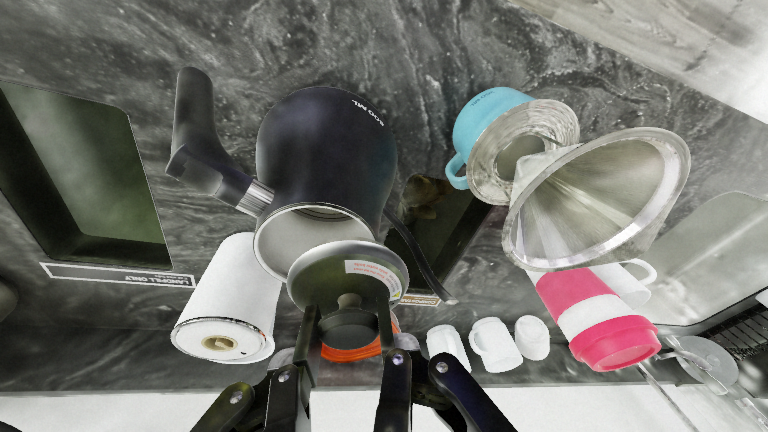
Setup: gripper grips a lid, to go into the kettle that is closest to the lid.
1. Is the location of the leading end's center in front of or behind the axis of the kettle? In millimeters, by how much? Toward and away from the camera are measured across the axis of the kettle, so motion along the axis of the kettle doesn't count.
15 mm behind
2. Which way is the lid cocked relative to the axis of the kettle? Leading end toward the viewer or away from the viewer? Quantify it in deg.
0°
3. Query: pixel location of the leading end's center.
[349, 271]
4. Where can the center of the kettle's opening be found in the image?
[317, 253]
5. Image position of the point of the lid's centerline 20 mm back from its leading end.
[349, 295]
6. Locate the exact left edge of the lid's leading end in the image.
[299, 270]
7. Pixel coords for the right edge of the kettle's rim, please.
[373, 254]
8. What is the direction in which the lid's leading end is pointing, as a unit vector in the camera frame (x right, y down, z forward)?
[-0.10, -0.62, 0.78]
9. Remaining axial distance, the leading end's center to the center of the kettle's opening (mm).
3 mm
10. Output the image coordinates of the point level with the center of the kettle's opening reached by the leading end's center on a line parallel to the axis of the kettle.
[349, 268]
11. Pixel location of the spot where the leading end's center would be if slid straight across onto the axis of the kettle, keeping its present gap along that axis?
[317, 256]
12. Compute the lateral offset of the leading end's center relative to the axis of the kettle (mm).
27
